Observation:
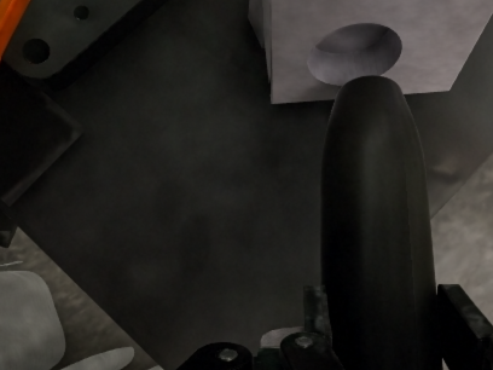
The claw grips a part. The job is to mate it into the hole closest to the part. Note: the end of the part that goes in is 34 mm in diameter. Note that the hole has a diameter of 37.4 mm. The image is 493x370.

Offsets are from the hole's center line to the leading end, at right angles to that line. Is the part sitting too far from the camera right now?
Yes
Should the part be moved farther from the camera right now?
No
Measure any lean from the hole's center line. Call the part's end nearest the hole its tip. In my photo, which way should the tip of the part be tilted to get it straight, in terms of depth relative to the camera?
Toward the camera
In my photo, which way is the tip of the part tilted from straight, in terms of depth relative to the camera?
Away from the camera
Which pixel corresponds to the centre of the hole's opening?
[354, 57]
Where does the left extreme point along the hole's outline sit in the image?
[307, 67]
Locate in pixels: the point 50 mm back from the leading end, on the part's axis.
[373, 212]
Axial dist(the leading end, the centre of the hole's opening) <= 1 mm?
No
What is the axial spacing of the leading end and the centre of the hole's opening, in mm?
11.9 mm
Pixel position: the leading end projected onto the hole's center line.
[359, 83]
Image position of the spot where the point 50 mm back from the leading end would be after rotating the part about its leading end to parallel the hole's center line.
[389, 211]
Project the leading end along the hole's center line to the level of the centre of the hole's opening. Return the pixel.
[364, 66]
